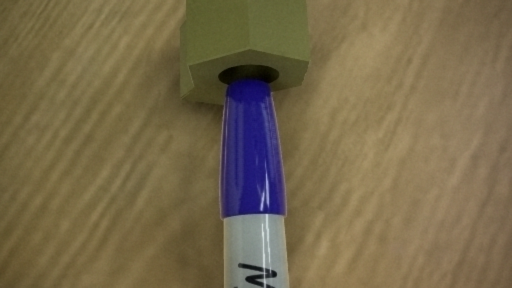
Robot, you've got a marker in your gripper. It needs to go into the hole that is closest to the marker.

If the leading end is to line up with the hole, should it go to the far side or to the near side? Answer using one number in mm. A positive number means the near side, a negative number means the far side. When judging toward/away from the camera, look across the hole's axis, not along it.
4.2

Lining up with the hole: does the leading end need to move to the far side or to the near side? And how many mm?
near side, 4.2 mm

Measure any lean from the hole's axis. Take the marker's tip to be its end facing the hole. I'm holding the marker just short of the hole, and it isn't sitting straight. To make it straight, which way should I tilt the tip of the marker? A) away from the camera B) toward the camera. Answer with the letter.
B

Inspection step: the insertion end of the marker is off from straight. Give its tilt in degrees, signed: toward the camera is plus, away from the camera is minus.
-3°

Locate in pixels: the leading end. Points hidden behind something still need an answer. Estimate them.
x=248, y=88

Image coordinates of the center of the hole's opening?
x=248, y=76

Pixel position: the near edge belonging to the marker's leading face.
x=247, y=79

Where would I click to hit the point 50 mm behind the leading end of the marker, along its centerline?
x=254, y=236

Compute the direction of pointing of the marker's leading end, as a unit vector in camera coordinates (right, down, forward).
[-0.04, -0.96, 0.28]

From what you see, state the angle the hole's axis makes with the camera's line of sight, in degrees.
69°

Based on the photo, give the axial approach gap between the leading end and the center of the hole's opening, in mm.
2.8 mm

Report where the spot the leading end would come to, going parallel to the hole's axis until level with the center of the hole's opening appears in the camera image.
x=247, y=80

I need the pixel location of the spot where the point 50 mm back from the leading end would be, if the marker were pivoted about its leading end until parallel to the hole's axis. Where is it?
x=255, y=236
